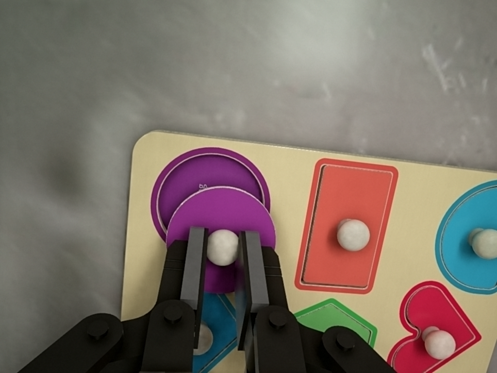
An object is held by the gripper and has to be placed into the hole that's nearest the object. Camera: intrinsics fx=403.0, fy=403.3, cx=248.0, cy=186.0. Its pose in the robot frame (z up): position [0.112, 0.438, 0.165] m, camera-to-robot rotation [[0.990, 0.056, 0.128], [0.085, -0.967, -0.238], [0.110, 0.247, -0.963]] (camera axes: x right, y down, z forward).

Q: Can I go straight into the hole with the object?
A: Not yet. Swing the object's tail end 5.8° away from the camera, pivoting on its leading end. Shift the object 2.7 mm left and 10.7 mm toward the camera. Then push it straight in.
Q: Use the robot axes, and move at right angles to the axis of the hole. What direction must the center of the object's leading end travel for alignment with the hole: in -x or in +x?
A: -x
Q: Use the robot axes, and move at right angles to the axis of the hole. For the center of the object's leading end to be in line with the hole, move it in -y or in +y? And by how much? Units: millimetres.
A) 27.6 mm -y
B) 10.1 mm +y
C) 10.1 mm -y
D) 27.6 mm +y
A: B
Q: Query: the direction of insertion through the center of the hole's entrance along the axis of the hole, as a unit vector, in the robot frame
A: [0.00, 0.00, -1.00]
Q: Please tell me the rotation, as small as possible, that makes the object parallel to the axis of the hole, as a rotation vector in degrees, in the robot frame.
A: [6, 0, 0]
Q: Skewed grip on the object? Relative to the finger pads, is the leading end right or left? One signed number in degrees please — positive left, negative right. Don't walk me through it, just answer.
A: 0.8
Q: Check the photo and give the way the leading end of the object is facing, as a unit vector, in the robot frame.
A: [0.00, -0.10, -0.99]
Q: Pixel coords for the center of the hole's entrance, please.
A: (211, 206)
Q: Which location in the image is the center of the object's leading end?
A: (221, 239)
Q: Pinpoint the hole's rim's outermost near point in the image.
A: (206, 154)
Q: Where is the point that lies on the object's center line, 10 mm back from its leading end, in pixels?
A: (222, 246)
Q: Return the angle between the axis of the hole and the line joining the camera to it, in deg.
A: 17.2
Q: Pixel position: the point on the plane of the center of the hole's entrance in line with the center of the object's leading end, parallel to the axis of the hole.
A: (220, 230)
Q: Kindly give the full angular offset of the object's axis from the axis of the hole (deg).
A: 5.9
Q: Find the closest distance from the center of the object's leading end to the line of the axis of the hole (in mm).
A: 11.0
